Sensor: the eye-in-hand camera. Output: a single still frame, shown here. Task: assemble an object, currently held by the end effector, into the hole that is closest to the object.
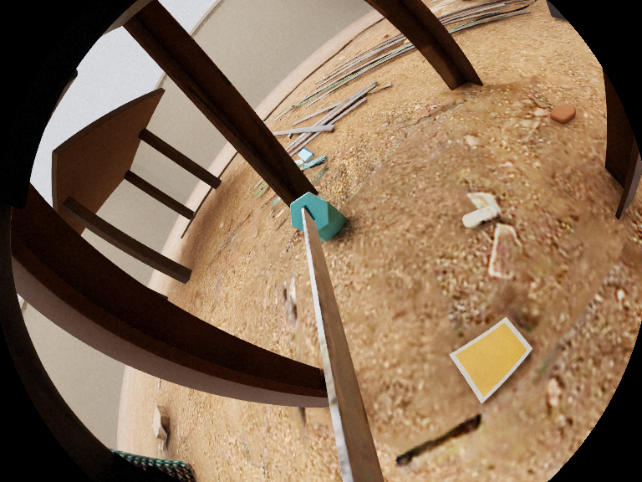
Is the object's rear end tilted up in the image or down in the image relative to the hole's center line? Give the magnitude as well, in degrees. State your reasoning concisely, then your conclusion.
Leading end at (308, 216)
50 mm back along its center line: (313, 240)
If it were straight, that would be at (306, 228)
The difference has a component of 12.6 px down in the image
At about 1.41 px/mm, that's 12.6 / 1.41 = 8.9 mm
Its rear end leans asin(8.9 / 50) = 10° that way, so its leading end points up in the image
Answer: 10 deg down
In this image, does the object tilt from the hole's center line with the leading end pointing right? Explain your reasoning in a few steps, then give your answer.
Leading end at (308, 216)
50 mm back along its center line: (313, 240)
If it were straight, that would be at (306, 228)
The difference has a component of 6.6 px right
At about 1.46 px/mm, that's 6.6 / 1.46 = 4.5 mm
Its rear end leans asin(4.5 / 50) = 5° that way, so its leading end points left
Answer: no
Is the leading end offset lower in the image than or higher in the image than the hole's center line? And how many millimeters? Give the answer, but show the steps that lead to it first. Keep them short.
Leading end at (308, 216), hole at (309, 214)
Gap along the axis ≈ 28.4 mm
Pushed straight in, it lands at (309, 211)
Its miss has a component of 2.8 px up in the image
Scale that way ≈ 0.97 px/mm
Offset = 2.8 / 0.97 = 2.9 mm
Answer: 2.9 mm higher
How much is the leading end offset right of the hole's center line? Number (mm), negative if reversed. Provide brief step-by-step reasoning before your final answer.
Leading end at (308, 216), hole at (309, 214)
Gap along the axis ≈ 28.4 mm
Pushed straight in, it lands at (309, 211)
Its miss has a component of 0.0 px left
Scale that way ≈ 0.98 px/mm
Offset = 0.0 / 0.98 = 0.0 mm
Answer: 0.0
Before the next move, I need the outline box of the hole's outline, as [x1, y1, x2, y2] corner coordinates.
[301, 204, 316, 223]
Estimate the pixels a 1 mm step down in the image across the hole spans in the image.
1.0
